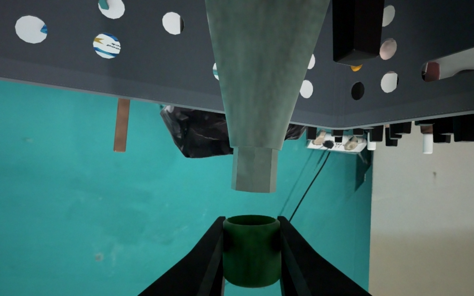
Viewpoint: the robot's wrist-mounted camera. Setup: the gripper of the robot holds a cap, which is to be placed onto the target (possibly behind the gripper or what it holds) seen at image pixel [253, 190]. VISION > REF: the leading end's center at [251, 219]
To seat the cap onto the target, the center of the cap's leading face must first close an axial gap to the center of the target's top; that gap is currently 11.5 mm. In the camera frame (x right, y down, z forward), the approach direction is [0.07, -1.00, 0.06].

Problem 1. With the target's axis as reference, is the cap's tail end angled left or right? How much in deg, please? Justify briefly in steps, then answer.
Leading end at [251, 219]
20 mm back along its center line: [252, 270]
If it were straight, that would be at [248, 270]
The difference has a component of 4.0 px right
At about 2.55 px/mm, that's 4.0 / 2.55 = 1.6 mm
Its tail end leans asin(1.6 / 20) = 5° that way, so its leading end points left
Answer: 5° right
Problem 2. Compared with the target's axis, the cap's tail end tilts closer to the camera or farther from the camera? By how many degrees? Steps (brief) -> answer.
Leading end at [251, 219]
20 mm back along its center line: [252, 270]
If it were straight, that would be at [248, 270]
The difference has a component of 0.2 px farther from the camera
At about 1.03 px/mm, that's 0.2 / 1.03 = 0.2 mm
Its tail end leans asin(0.2 / 20) = 1° that way, so its leading end points closer to the camera
Answer: 1° farther
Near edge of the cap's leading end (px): [250, 226]
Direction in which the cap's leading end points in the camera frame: [-0.01, -1.00, 0.06]
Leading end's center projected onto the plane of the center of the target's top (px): [253, 190]
